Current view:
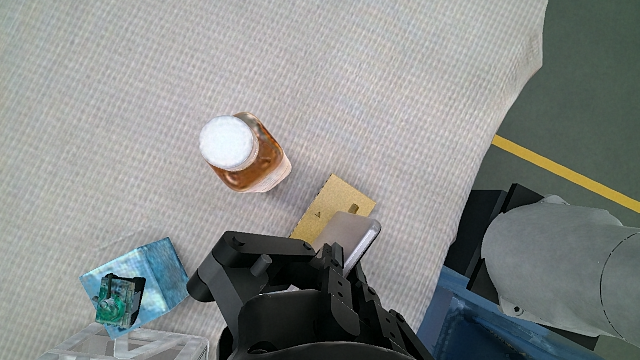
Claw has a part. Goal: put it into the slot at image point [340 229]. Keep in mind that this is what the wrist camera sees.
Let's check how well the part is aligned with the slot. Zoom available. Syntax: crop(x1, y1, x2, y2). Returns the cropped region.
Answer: crop(260, 190, 400, 330)
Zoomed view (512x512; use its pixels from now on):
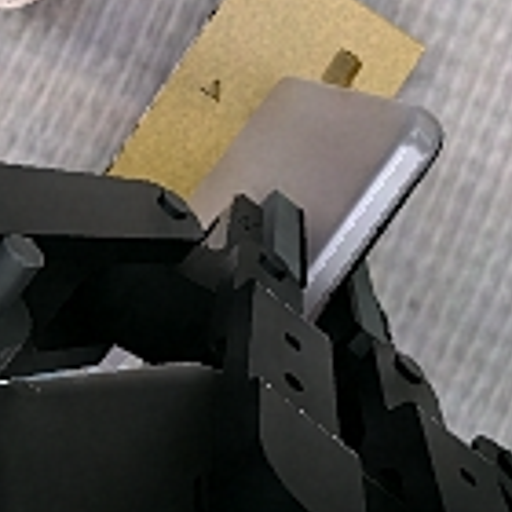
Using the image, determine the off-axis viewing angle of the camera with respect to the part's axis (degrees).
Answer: 8.9°
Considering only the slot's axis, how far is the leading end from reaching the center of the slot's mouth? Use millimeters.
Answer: Unclear when looking along the axis: roughly 0 to 36 mm. A look from the side would help.
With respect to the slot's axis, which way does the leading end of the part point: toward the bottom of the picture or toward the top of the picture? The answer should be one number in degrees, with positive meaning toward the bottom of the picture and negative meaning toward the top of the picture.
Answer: 2.5
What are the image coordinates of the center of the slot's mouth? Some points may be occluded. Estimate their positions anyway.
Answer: (294, 143)
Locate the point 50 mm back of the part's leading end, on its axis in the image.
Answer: (239, 192)
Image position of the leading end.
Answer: (224, 169)
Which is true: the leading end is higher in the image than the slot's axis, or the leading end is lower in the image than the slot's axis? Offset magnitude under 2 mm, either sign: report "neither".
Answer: lower
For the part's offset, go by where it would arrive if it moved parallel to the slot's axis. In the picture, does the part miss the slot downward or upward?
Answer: It misses downward in the picture.
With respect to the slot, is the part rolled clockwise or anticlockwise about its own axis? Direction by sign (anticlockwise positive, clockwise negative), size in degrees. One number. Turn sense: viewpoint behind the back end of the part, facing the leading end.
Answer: -3.8
